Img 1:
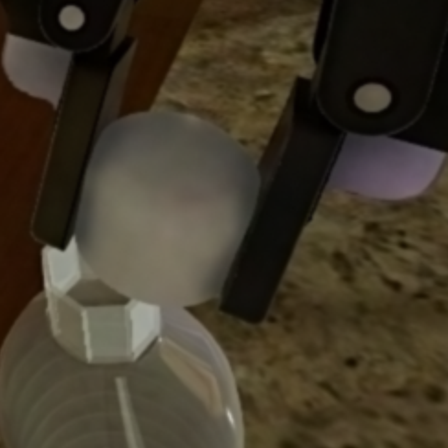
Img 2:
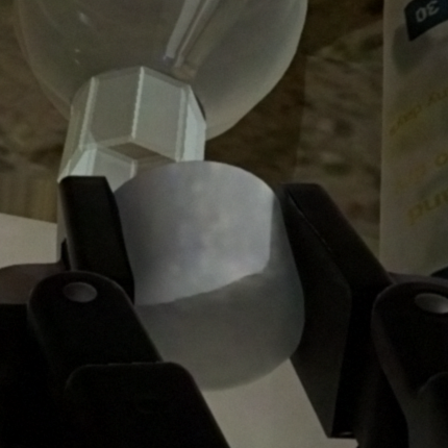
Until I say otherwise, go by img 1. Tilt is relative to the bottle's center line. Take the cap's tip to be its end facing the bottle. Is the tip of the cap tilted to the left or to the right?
The tip is tilted to the left.
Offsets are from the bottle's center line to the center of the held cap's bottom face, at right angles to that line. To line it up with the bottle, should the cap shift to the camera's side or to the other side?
the other side
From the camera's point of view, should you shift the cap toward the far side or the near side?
The far side
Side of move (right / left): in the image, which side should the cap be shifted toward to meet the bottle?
Left
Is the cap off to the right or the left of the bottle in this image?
The right
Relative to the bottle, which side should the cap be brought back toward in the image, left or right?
Left
